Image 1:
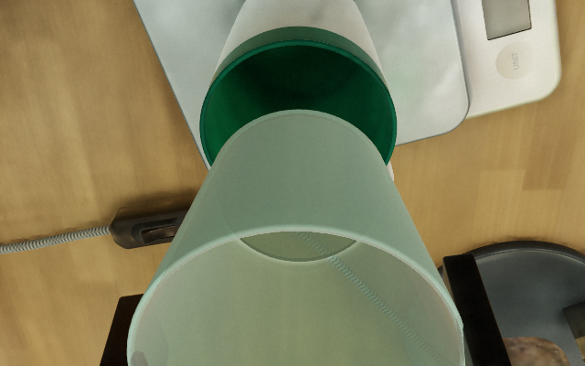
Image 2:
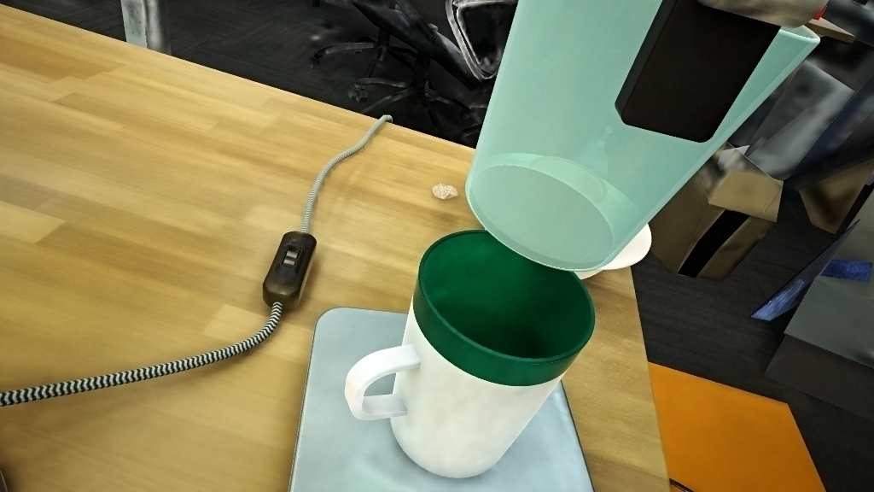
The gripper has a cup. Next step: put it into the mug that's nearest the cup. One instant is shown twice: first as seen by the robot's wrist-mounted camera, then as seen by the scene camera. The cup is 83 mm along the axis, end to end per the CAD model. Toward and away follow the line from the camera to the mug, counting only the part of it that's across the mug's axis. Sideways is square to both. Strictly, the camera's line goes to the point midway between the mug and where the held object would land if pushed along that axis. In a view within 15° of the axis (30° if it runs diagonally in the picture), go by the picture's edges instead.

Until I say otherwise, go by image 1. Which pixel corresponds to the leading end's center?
(299, 189)

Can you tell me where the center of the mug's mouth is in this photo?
(298, 134)

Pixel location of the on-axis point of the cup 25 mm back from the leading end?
(298, 230)

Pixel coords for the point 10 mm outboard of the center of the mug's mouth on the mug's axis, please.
(297, 148)

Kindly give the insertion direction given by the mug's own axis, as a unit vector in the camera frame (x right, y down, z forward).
[0.01, -0.55, 0.83]

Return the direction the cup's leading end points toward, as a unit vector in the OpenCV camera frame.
[0.02, -0.48, 0.88]

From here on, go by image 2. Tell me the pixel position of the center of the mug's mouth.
(508, 286)

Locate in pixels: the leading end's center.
(540, 215)

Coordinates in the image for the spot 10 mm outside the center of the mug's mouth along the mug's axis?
(515, 269)

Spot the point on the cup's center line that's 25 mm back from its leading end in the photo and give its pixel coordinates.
(572, 157)

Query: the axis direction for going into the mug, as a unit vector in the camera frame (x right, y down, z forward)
[-0.23, 0.75, 0.62]

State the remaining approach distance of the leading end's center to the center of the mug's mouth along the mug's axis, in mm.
37.3 mm

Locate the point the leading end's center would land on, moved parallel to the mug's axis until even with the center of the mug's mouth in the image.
(508, 288)

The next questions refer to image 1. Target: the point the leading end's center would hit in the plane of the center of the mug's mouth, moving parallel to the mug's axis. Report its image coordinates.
(299, 134)

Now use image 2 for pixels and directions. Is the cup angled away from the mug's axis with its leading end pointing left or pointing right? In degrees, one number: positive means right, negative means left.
-5

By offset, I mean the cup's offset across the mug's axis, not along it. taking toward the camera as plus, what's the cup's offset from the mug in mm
+0.6 mm

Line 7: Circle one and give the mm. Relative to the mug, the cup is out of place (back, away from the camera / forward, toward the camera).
Forward, toward the camera, 0.6 mm

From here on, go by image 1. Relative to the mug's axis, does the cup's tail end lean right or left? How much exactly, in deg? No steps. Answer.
0°

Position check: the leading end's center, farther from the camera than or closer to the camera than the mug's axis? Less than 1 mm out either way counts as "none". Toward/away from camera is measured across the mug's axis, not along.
none
